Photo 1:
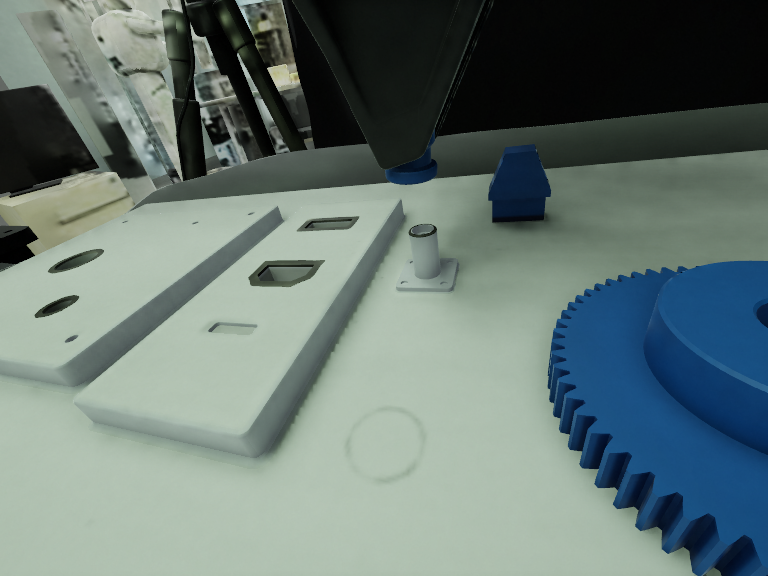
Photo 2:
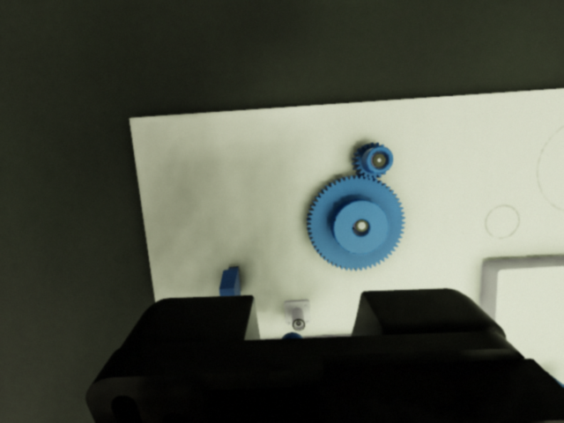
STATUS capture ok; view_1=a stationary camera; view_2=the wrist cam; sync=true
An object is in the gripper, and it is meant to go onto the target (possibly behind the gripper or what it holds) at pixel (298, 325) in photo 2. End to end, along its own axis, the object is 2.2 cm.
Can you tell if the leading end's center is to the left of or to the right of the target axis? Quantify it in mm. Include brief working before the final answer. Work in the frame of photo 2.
Leading end at (292, 343), target at (298, 325)
Gap along the axis ≈ 14.4 mm
Pushed straight on, it lands at (291, 329)
Its miss has a component of 7.6 px to the left
Scale that way ≈ 1.54 px/mm
Offset = 7.6 / 1.54 = 4.9 mm
=> left, 4.9 mm
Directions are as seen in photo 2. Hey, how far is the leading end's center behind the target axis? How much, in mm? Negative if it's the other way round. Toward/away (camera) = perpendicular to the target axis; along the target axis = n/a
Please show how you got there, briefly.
Photo 2: leading end at (292, 343), target at (298, 325)
Photo 1: leading end at (411, 176), target at (422, 229)
Let g be the gap along the axis, d the offset away from photo 2's camera, and s the offset to the right in photo 2
s ≈ -4.9 mm
In photo 2 it looks 9.6 mm out along the axis: 0.53 g + 0.84 d + 0.02 s = 9.6
In photo 1 it looks 15.3 mm out along the axis: 0.91 g + 0.1 d - 0.4 s = 15.3
Solving: g = 14.4 mm, d = 2.5 mm
=> 2.5
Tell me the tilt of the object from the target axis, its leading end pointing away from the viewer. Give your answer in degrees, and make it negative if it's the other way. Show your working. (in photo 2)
If it were straight, the object would be seen about 36° from end-on
It's seen about 31° from end-on
Its rear end leans 36 - 31 = 5° toward the viewer, so its leading end points away from the viewer
=> 5
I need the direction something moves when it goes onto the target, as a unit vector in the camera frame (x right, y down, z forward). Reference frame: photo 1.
[0.18, 0.82, 0.54]
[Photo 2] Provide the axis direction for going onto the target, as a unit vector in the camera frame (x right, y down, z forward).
[0.00, -0.14, 0.99]
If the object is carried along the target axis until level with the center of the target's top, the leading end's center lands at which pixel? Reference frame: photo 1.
(417, 222)
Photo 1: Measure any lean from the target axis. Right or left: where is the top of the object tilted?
right
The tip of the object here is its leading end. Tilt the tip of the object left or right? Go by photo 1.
Right
